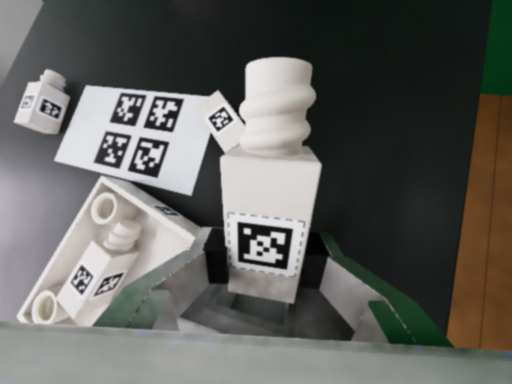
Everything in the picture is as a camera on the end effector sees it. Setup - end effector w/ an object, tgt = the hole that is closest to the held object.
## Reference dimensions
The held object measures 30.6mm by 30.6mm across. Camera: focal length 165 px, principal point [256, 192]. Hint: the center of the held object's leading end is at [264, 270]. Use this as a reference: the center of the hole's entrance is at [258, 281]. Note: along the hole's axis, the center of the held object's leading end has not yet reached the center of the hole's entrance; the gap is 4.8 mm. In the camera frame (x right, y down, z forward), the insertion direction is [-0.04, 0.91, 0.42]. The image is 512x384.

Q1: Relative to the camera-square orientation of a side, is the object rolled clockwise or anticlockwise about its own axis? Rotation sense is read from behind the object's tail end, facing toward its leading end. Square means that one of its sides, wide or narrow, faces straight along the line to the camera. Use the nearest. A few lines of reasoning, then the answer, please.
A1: Across its leading end, its midline runs from [236, 265] to [293, 275]
Square to the camera, that would run from [236, 267] to [293, 273]
So it's rolled about 4° clockwise
=> Clockwise

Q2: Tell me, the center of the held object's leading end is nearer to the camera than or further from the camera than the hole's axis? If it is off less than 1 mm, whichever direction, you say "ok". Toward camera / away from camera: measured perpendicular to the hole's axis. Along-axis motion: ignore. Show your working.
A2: Leading end at [264, 270], hole at [258, 281]
Gap along the axis ≈ 4.8 mm
Pushed straight in, it lands at [263, 276]
Its miss has a component of 5.5 px further from the camera
Scale that way ≈ 1.68 px/mm
Offset = 5.5 / 1.68 = 3.3 mm
=> Further

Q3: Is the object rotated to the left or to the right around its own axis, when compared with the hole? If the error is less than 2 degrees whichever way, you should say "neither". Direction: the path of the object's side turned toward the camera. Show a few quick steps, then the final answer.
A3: Across its leading end, its midline runs from [236, 265] to [293, 275]
Matched to the hole, that would run from [237, 263] to [293, 277]
So it's rolled about 5° to the right
=> Right

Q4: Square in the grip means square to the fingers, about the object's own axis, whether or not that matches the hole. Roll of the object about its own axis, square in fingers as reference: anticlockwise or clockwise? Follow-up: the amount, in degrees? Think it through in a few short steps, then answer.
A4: Across its leading end, its midline runs from [236, 265] to [293, 275]
Square in the fingers, that would run from [236, 268] to [292, 271]
So it's rolled about 8° clockwise
=> 8 degrees clockwise

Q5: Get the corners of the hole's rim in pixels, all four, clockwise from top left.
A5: [239, 252], [292, 264], [286, 326], [214, 303]

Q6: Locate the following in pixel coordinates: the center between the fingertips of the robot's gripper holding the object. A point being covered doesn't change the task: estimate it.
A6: [264, 240]

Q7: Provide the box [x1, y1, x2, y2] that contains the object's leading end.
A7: [227, 246, 294, 305]

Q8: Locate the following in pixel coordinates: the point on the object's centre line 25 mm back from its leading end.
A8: [267, 232]

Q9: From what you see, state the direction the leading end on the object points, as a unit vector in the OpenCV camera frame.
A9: [-0.03, 0.91, 0.42]

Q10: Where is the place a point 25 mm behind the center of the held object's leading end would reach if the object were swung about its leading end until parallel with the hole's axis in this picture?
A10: [267, 232]
